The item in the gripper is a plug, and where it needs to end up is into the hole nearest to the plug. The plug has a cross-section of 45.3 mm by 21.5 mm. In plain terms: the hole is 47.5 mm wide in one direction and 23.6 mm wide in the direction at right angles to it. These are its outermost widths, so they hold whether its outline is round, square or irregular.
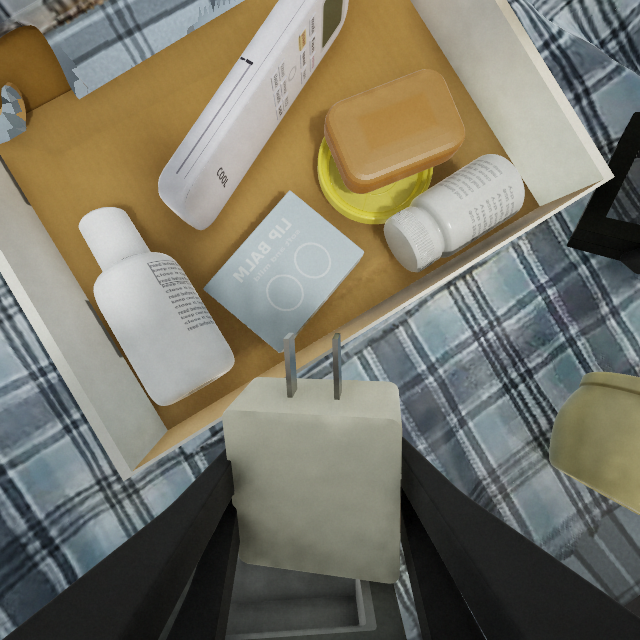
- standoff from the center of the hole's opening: 13.0 mm
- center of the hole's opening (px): (283, 586)
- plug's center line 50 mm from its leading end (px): (314, 391)
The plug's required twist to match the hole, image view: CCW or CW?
CCW
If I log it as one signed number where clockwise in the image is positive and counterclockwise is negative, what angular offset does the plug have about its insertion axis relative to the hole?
12°
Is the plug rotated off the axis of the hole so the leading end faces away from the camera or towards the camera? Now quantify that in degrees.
towards, 3°
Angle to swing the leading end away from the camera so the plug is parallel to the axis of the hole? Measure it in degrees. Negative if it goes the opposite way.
3
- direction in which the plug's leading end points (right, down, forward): [0.04, 0.97, 0.23]
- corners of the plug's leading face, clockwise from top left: (264, 507), (395, 521), (397, 586), (240, 564)
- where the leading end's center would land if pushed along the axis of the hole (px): (323, 573)
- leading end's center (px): (322, 541)
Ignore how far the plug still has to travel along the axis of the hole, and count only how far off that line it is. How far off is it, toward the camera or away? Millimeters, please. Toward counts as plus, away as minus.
-2.3 mm
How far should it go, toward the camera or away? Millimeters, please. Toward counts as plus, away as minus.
+2.3 mm
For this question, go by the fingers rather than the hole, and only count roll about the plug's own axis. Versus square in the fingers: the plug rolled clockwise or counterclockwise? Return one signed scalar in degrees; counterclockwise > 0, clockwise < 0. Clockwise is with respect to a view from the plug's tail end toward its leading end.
-11
